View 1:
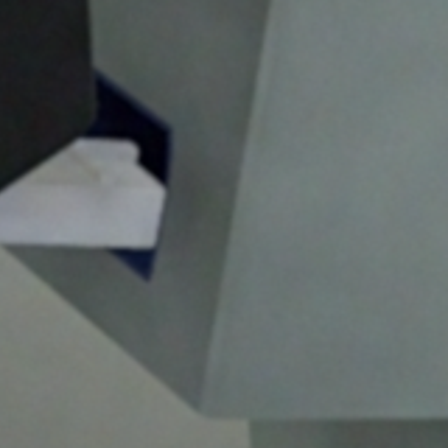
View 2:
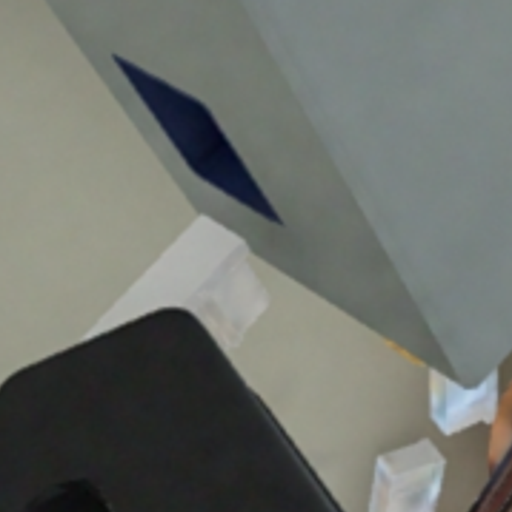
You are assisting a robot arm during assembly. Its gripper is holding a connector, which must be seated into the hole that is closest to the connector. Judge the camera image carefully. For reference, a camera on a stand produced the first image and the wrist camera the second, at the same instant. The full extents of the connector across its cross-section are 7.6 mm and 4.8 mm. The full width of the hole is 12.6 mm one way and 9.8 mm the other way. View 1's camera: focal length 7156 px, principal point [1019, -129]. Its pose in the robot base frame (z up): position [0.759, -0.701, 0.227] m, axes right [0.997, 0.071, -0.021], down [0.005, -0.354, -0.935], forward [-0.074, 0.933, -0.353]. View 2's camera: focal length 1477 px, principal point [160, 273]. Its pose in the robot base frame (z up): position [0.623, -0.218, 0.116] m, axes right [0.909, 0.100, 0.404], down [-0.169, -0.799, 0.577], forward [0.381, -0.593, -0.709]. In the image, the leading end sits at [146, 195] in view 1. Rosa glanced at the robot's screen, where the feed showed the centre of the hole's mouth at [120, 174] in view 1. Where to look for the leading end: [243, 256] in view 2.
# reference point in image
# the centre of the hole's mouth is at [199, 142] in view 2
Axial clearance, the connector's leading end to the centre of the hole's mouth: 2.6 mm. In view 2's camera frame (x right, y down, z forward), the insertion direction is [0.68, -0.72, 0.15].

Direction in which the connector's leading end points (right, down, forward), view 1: [0.85, 0.06, 0.53]
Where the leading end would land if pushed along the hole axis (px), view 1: [182, 195]
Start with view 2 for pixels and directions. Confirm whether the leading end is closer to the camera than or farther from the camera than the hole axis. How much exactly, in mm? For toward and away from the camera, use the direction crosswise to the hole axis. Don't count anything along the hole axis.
Farther, 5.3 mm
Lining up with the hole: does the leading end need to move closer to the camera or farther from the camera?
Closer
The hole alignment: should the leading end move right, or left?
Left
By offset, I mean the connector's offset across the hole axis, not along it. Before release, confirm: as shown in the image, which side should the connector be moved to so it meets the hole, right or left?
Left
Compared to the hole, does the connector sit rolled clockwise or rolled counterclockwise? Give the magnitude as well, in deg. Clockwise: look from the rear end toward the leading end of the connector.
0°
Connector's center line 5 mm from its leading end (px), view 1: [76, 192]
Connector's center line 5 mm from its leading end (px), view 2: [195, 307]
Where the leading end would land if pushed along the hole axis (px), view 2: [267, 230]
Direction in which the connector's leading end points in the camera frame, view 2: [0.68, -0.71, 0.17]
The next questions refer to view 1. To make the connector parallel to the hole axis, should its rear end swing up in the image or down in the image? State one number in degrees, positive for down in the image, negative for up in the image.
1
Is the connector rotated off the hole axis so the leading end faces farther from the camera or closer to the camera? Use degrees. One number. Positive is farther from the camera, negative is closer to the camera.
-1
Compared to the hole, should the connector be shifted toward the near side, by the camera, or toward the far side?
Toward the far side, 9.2 mm.
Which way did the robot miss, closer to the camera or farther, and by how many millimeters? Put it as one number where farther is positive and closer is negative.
-9.2 mm
